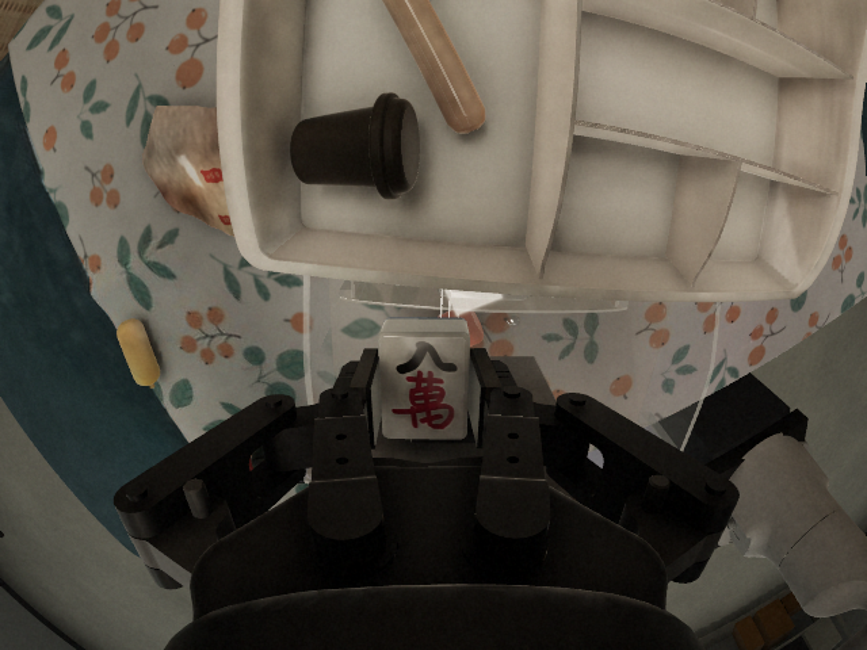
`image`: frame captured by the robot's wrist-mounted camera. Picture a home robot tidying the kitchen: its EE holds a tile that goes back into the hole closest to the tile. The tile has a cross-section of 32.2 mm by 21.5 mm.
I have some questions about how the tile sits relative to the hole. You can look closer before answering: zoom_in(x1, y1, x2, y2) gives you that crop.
zoom_in(290, 240, 550, 500)
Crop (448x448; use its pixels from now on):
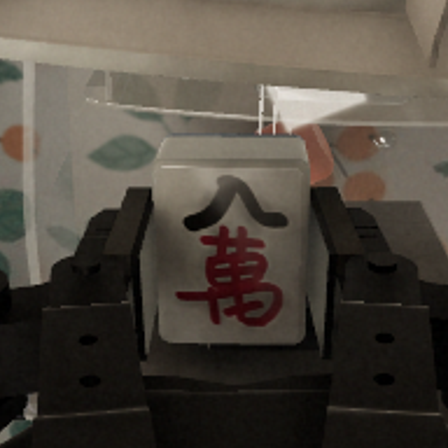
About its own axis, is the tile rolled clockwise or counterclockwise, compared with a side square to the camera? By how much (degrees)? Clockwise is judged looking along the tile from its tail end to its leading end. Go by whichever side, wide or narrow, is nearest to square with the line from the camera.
2° clockwise
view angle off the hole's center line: 53°
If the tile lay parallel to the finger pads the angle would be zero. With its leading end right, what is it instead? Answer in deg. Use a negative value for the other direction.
0
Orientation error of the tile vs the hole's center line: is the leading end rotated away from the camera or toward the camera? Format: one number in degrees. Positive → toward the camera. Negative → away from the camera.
+7
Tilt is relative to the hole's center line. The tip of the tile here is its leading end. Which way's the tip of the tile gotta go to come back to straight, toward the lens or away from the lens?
Away
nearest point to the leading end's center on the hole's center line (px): (281, 310)
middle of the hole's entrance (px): (281, 319)
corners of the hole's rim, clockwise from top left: (209, 290), (345, 290), (360, 350), (207, 350)
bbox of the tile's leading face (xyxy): [160, 300, 303, 346]
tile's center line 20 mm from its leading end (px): (232, 244)
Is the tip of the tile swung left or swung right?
It's swung right.
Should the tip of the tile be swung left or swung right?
It should be swung left.
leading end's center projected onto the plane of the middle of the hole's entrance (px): (233, 331)
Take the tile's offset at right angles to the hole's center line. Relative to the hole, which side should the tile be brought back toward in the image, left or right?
Right
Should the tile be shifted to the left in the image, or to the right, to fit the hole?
It should be shifted to the right.
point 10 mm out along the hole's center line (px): (283, 285)
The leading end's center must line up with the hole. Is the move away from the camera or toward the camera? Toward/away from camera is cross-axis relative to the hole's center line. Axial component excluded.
away
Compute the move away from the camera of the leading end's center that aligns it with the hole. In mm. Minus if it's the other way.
+5.5
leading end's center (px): (233, 322)
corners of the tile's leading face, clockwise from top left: (170, 300), (298, 301), (303, 346), (160, 345)
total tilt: 8°
